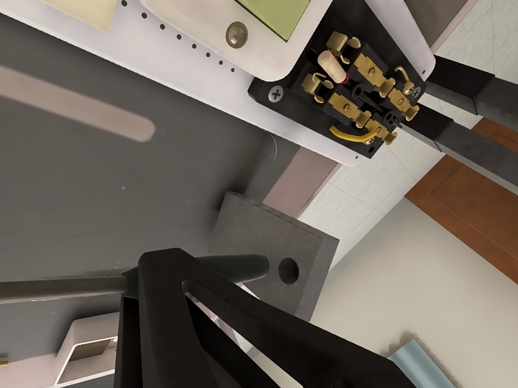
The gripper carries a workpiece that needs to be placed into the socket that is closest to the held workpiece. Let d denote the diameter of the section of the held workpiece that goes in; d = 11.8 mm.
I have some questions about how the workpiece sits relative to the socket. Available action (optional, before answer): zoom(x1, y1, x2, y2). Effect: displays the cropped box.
zoom(190, 180, 340, 330)
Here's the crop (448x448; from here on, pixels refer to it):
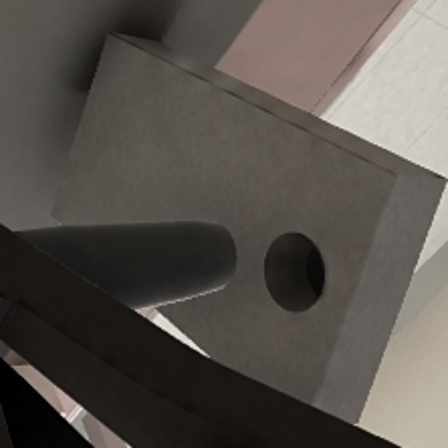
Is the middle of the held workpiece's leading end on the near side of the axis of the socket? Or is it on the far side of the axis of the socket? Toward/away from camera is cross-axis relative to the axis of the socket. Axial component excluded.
near side
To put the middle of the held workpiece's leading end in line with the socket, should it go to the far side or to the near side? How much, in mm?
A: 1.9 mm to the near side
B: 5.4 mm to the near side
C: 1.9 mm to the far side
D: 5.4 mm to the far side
C
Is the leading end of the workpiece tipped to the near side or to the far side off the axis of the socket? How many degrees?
3° to the far side
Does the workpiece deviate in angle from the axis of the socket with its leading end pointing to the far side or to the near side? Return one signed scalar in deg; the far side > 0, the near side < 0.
3
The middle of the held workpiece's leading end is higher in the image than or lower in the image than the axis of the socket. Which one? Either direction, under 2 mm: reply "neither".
higher
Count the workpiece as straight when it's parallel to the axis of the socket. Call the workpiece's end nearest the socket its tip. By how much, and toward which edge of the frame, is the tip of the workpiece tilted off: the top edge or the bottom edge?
3° toward the top edge
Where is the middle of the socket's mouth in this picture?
(293, 271)
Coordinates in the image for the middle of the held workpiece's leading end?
(218, 254)
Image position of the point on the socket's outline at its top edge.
(290, 231)
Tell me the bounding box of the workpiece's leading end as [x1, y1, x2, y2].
[196, 223, 242, 285]
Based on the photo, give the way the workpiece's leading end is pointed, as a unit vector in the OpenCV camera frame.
[0.66, 0.12, 0.74]
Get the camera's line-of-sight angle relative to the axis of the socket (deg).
39
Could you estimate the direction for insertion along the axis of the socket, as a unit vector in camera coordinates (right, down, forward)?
[0.71, 0.16, 0.69]
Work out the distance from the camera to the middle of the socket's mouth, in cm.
14.8 cm
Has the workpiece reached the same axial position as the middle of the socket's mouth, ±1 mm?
no
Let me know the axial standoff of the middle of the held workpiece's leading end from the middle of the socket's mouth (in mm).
20.8
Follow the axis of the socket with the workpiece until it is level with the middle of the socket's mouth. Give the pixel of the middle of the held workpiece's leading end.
(300, 251)
